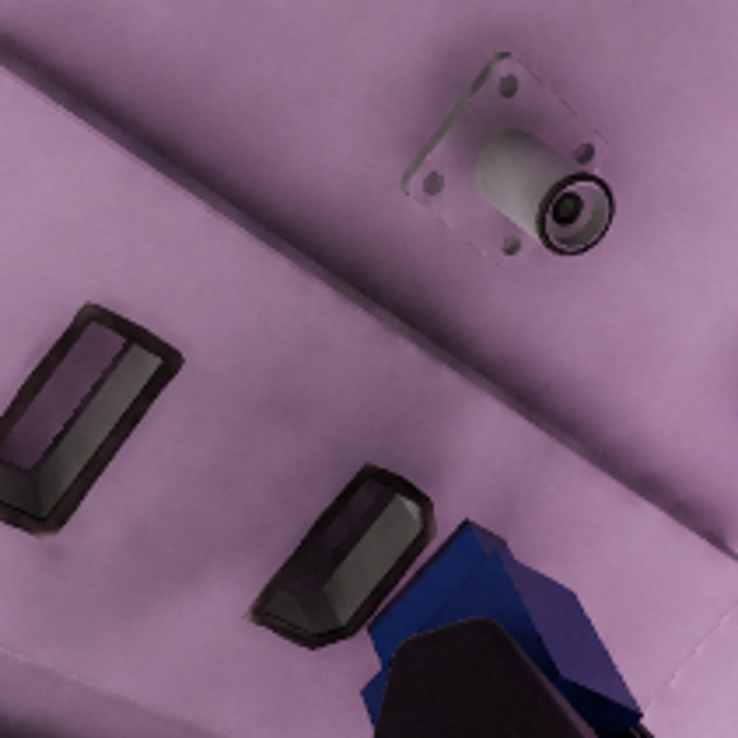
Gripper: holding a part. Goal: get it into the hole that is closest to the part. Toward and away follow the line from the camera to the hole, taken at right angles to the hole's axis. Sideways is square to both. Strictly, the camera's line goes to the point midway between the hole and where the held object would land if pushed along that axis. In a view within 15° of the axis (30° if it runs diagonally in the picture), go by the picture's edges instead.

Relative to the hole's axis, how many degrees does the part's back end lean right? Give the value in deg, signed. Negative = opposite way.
-7
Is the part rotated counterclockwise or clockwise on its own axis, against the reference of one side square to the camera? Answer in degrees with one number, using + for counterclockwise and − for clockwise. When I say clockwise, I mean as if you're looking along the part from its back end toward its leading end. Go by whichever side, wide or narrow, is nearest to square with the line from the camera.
29
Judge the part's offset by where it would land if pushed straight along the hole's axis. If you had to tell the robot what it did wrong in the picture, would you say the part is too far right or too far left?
I'd say it's too far right.
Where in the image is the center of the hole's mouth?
(350, 563)
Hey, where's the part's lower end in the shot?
(441, 586)
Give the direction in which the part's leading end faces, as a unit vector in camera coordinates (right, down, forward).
[-0.29, -0.57, 0.77]
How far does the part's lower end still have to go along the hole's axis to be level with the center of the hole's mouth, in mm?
9.4 mm
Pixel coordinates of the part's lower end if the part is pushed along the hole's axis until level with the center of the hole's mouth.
(408, 539)
